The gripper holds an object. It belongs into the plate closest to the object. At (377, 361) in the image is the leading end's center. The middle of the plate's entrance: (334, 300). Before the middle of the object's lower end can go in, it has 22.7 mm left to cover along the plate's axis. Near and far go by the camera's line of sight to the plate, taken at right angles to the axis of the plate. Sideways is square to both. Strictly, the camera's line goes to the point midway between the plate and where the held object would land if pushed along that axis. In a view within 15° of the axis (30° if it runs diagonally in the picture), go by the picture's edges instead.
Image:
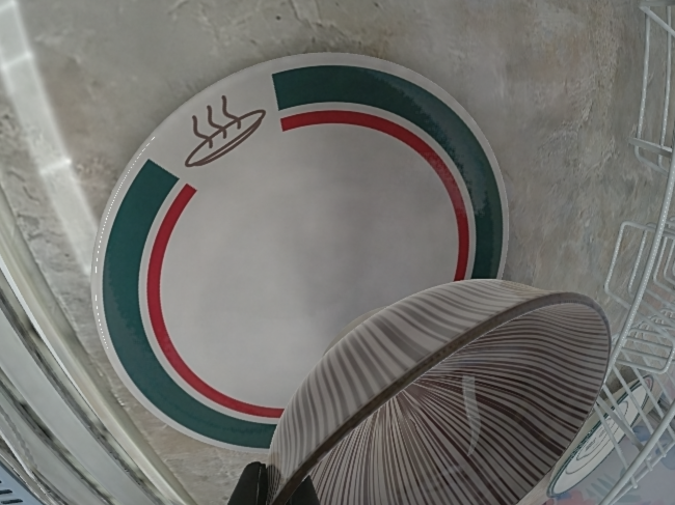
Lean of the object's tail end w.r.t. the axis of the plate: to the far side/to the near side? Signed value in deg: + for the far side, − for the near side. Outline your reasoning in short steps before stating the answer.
If it were straight, the object would be seen about 48° from end-on
It's seen about 48° from end-on
Its tail end leans 48 - 48 = 0°
=> 0
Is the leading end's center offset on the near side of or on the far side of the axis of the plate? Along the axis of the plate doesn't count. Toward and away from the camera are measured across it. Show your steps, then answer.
Leading end at (377, 361), plate at (334, 300)
Gap along the axis ≈ 22.7 mm
Pushed straight in, it lands at (353, 328)
Its miss has a component of 33.5 px to the far side
Scale that way ≈ 1.93 px/mm
Offset = 33.5 / 1.93 = 17.4 mm
=> far side
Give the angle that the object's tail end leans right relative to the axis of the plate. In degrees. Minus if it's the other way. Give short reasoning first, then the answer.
Leading end at (377, 361)
50 mm back along its center line: (453, 460)
If it were straight, that would be at (450, 463)
The difference has a component of 3.5 px right
At about 3.59 px/mm, that's 3.5 / 3.59 = 1.0 mm
Its tail end leans asin(1.0 / 50) = 1° that way, so its leading end points left
=> 1
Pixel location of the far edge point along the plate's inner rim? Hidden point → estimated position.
(410, 403)
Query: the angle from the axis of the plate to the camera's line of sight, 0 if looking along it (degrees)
37°
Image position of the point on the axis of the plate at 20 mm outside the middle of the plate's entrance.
(355, 328)
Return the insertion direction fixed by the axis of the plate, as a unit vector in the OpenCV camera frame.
[-0.22, -0.38, 0.90]
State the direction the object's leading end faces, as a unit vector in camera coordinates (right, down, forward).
[-0.23, -0.36, 0.90]
